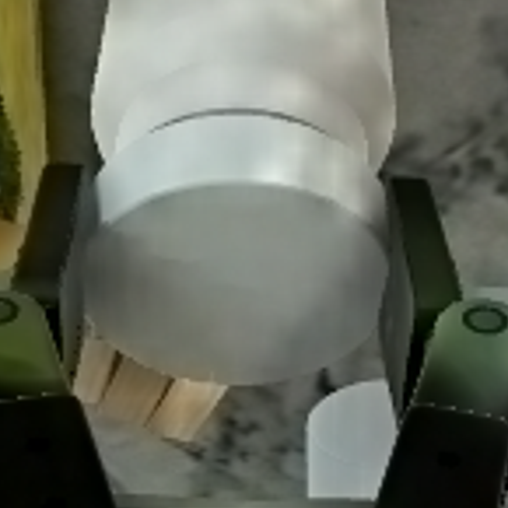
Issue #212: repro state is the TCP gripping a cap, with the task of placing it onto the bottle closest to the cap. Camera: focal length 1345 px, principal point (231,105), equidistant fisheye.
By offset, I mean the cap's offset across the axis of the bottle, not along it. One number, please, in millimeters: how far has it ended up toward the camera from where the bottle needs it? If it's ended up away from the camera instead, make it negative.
+2.4 mm
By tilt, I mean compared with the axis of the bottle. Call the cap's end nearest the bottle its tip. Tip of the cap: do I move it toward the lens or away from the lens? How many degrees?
Away from the lens, 2°
